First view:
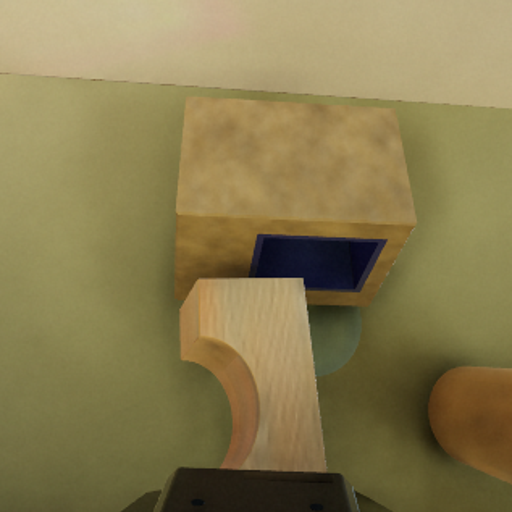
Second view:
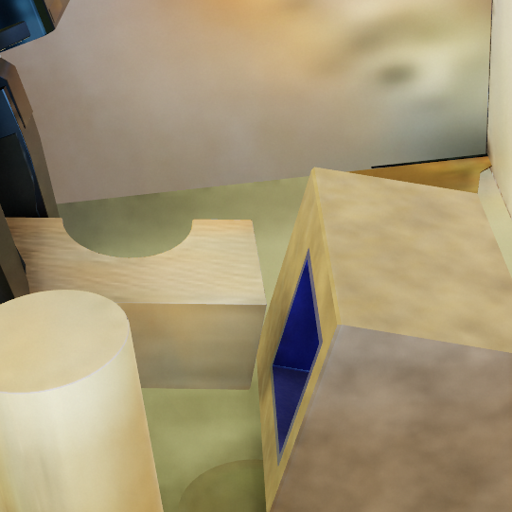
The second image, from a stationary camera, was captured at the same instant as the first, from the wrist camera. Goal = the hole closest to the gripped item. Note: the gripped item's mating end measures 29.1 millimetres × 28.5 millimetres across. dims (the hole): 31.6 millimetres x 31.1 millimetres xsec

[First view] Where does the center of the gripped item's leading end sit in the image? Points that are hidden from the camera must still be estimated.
(239, 293)
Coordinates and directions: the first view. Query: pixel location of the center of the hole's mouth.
(312, 265)
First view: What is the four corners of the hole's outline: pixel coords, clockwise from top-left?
(263, 237), (379, 242), (355, 289), (253, 285)
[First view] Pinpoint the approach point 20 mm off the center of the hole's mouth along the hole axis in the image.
(317, 335)
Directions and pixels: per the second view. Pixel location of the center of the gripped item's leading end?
(251, 304)
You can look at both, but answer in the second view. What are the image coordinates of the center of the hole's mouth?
(293, 355)
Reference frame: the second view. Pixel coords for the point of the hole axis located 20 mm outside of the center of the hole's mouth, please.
(203, 340)
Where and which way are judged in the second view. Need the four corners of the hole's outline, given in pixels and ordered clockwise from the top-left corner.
(307, 258), (319, 343), (279, 455), (272, 365)
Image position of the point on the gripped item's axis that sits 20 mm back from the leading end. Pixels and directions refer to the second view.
(166, 304)
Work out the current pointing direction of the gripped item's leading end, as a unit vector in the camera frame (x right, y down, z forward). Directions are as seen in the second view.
[1.00, 0.01, -0.03]
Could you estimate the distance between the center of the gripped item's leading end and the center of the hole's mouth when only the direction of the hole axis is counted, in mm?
8.1
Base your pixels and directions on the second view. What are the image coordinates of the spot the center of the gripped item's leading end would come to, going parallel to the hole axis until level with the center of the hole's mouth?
(284, 310)
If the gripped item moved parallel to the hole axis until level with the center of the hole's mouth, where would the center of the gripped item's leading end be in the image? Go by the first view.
(239, 266)
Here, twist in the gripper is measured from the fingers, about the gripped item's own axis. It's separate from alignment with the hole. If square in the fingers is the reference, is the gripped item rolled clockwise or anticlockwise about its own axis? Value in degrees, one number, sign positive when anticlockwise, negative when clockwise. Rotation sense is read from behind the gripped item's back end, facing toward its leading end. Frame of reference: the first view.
-16
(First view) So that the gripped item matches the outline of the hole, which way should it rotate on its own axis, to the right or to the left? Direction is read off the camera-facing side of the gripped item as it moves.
Left
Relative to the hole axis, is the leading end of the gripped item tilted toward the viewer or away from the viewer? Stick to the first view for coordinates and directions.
Toward
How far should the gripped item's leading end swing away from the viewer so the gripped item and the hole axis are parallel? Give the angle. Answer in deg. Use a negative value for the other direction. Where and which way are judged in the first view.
+8
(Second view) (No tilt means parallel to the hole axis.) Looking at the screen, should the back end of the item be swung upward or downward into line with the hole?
upward
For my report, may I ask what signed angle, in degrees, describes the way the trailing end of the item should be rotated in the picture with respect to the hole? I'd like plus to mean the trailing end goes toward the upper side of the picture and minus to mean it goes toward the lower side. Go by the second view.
+9°
